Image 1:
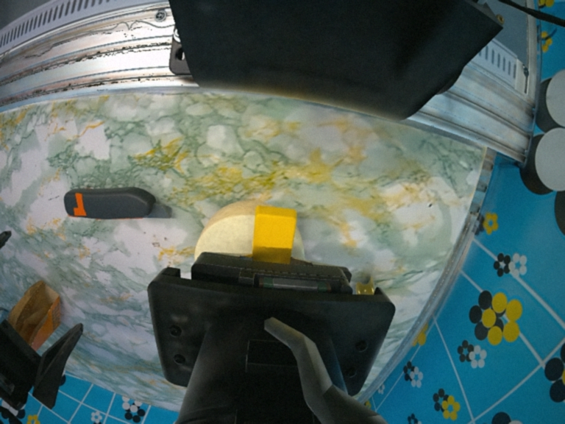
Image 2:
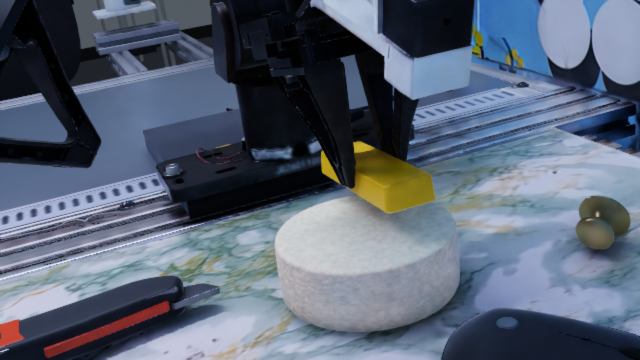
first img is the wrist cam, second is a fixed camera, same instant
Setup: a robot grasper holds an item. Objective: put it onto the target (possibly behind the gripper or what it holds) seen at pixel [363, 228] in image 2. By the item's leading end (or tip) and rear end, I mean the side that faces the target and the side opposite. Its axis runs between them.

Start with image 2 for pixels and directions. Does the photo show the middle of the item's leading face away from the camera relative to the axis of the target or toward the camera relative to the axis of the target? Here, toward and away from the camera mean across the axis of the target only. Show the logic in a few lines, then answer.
Image 2: leading end at (374, 185), target at (363, 228)
Image 1: leading end at (270, 261), target at (248, 267)
Let g be the gap along the axis, d the offset away from image 2's camera, and s the offset to the right in image 2
s ≈ 8.6 mm
In image 2 it looks 23.7 mm out along the axis: 0.9 g + 0.43 d = 23.7
In image 1 it looks -7.6 mm out along the axis: 0.6 g - 0.76 d + 0.26 s = -7.6
Solving: g = 14.6 mm, d = 24.5 mm
Answer: Away
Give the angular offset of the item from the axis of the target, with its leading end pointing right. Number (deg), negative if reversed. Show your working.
Leading end at (374, 185)
10 mm back along its center line: (372, 169)
If it were straight, that would be at (372, 169)
The difference has a component of 0.3 px left
At about 1.74 px/mm, that's 0.3 / 1.74 = 0.2 mm
Its rear end leans asin(0.2 / 10) = 1° that way, so its leading end points right
Answer: 1
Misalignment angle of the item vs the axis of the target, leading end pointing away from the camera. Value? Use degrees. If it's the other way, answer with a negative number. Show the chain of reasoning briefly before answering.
Leading end at (374, 185)
10 mm back along its center line: (372, 169)
If it were straight, that would be at (372, 169)
The difference has a component of 0.3 px away from the camera
At about 0.62 px/mm, that's 0.3 / 0.62 = 0.5 mm
Its rear end leans asin(0.5 / 10) = 3° that way, so its leading end points toward the camera
Answer: -3
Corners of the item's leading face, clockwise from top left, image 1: (256, 204), (297, 209), (281, 305), (248, 302)
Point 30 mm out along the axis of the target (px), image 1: (245, 289)
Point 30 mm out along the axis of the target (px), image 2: (358, 178)
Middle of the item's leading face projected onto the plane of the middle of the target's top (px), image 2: (376, 208)
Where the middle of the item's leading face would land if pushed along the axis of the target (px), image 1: (270, 251)
